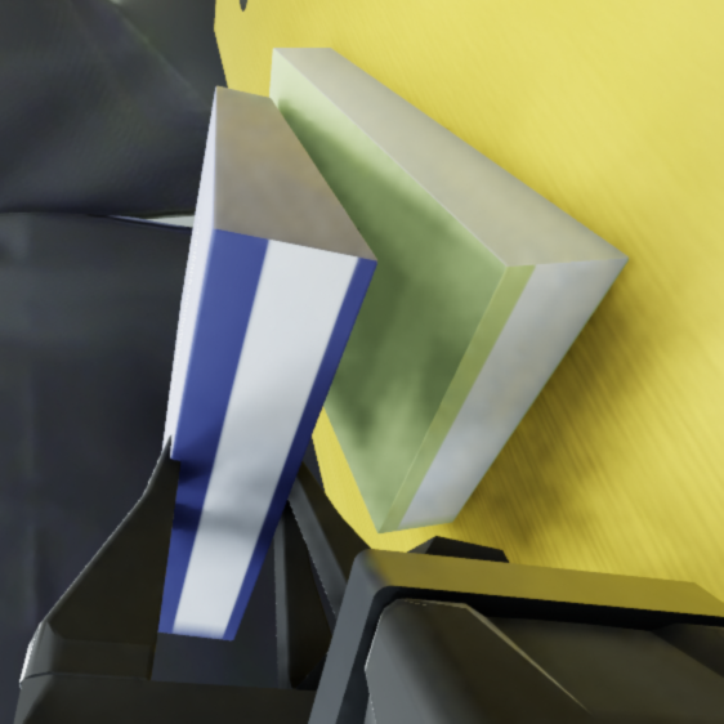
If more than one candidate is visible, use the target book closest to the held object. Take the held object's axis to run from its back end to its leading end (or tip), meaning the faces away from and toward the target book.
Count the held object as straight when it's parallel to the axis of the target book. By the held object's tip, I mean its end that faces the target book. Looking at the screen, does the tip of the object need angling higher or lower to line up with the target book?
Higher
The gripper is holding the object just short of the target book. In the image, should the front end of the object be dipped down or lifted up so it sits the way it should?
up
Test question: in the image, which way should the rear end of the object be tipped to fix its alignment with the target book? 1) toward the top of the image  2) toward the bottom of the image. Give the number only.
2
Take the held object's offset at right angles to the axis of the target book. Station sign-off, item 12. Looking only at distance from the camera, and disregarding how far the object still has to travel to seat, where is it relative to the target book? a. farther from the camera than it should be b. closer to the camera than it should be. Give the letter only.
b
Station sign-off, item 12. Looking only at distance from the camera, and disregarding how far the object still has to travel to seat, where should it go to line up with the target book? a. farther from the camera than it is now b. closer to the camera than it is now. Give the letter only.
a
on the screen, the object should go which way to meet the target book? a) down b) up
b
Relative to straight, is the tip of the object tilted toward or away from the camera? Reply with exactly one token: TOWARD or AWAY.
TOWARD
